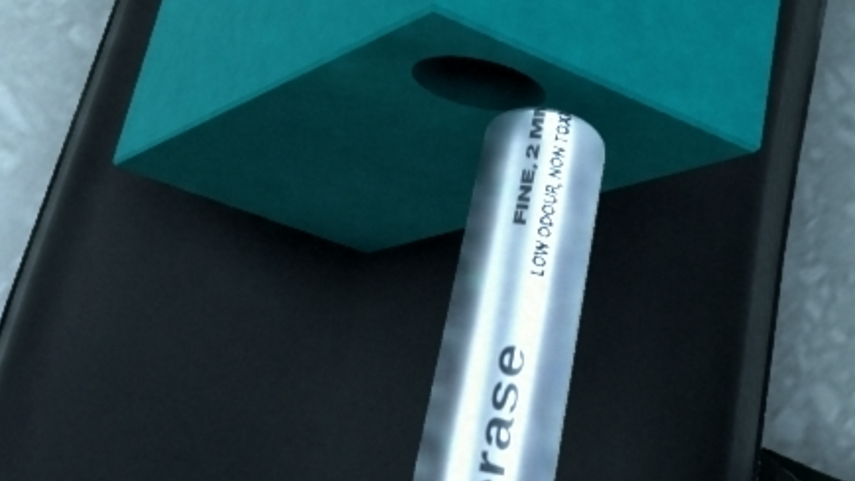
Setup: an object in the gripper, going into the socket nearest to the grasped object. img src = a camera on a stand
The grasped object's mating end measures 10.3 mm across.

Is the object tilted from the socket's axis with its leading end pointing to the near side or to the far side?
Far side

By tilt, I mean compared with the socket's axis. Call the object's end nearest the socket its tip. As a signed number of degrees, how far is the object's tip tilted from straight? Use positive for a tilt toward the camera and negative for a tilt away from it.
-11°

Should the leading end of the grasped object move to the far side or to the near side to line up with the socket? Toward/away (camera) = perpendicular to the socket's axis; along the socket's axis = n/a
Far side

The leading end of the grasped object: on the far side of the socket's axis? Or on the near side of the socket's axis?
Near side

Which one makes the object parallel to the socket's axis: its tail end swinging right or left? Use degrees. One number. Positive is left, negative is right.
0

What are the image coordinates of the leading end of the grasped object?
x=546, y=135

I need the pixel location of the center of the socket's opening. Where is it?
x=478, y=84

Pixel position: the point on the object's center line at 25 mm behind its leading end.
x=495, y=414

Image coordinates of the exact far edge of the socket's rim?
x=475, y=107

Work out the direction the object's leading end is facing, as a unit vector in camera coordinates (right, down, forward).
[0.16, -0.80, 0.57]

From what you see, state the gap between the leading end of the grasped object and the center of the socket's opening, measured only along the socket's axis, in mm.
5.7 mm

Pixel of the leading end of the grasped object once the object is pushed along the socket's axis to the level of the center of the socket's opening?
x=558, y=74
